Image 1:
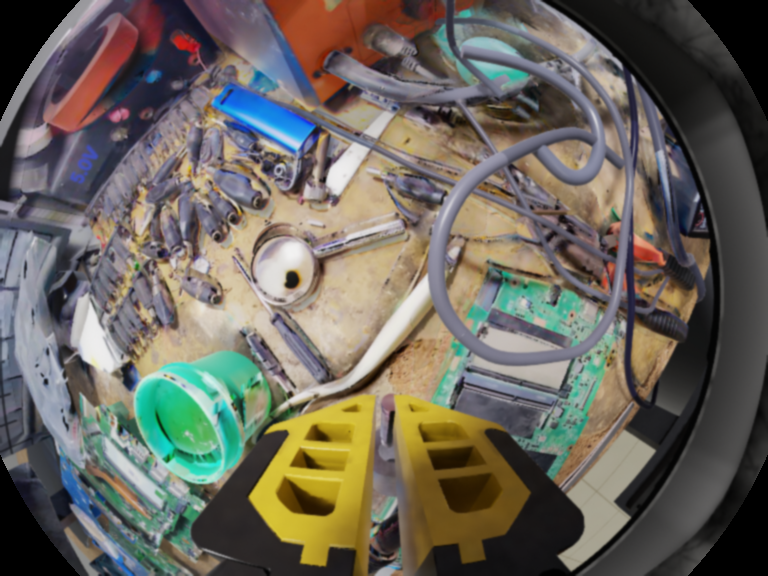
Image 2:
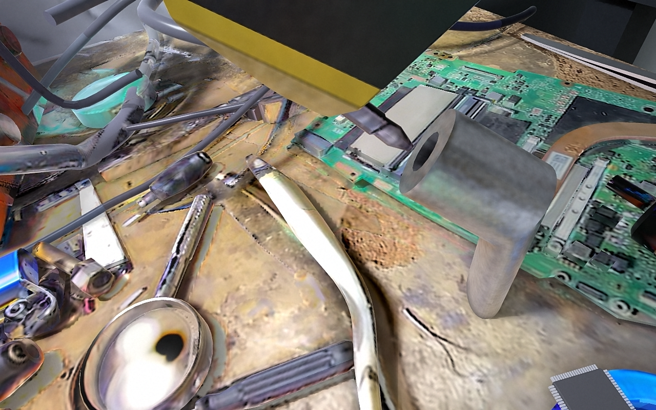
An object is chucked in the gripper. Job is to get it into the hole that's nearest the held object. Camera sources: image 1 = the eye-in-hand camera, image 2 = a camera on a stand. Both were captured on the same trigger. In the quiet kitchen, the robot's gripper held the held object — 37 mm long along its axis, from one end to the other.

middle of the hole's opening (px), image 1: (392, 450)
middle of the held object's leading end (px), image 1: (388, 446)
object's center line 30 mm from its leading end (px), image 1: (391, 412)
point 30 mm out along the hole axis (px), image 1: (390, 412)
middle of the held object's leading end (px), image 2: (411, 148)
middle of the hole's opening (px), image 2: (425, 151)
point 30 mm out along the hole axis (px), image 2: (325, 95)
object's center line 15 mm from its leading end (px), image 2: (364, 114)
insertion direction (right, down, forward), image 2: [0.88, 0.47, 0.10]
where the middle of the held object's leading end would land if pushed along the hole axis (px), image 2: (424, 155)
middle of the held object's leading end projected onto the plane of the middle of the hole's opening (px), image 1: (388, 450)
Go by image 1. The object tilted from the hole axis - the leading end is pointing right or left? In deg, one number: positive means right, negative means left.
-3.5
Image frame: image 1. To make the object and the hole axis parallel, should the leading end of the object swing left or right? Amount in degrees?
right, 3.5°
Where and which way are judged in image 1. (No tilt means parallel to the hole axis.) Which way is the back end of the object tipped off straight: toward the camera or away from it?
The back end is tipped toward the camera.
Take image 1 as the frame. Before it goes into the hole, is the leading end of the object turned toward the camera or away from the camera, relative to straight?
away
